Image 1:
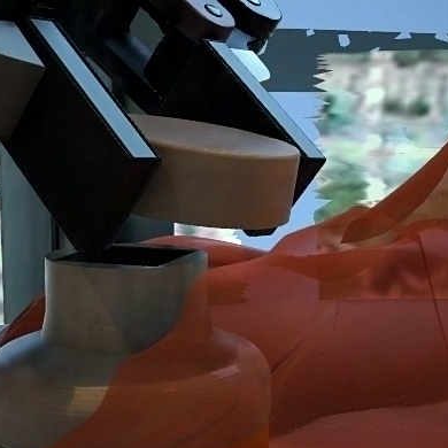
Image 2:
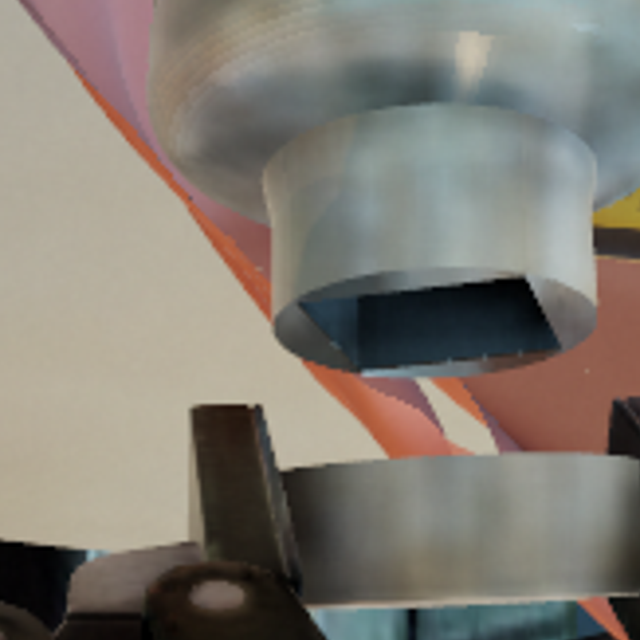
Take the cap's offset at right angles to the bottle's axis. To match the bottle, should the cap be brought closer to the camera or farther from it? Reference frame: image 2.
Closer

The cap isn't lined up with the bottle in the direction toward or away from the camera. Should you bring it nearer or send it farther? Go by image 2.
Nearer

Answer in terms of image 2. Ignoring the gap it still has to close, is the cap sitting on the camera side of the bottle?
No

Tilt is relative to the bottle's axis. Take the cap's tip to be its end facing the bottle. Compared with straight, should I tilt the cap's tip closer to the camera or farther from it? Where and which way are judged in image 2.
Farther from the camera.
